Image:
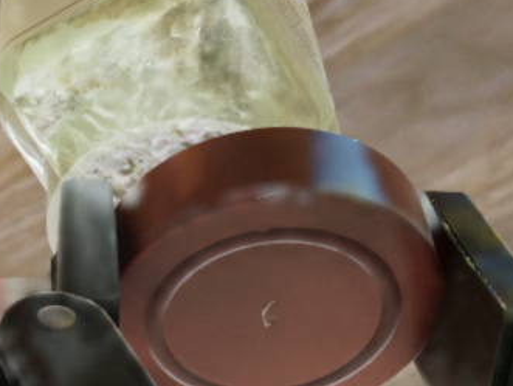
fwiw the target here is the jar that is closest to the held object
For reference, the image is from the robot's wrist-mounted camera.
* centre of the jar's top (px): [181, 225]
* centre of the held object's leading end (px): [260, 254]
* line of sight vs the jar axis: 44 degrees
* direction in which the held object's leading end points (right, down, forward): [-0.01, -0.71, 0.70]
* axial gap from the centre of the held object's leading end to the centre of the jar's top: 7 mm
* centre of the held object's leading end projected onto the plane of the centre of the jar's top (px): [254, 220]
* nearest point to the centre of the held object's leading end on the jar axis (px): [185, 258]

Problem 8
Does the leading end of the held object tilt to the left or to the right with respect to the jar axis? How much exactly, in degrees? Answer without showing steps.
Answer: 0 degrees
